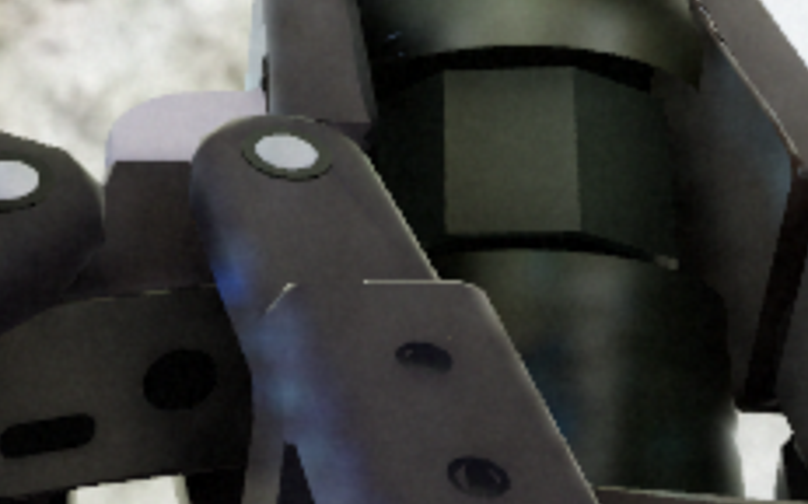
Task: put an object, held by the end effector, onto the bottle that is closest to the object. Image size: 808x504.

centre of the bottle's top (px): (522, 281)
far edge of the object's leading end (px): (523, 364)

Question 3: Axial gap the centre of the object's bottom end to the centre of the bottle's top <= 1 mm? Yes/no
no
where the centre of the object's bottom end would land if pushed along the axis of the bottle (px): (519, 269)

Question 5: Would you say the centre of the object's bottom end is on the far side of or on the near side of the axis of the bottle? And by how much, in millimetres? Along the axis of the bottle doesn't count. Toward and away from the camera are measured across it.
near side, 3.1 mm

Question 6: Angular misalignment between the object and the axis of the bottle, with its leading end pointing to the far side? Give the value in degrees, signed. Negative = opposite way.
0
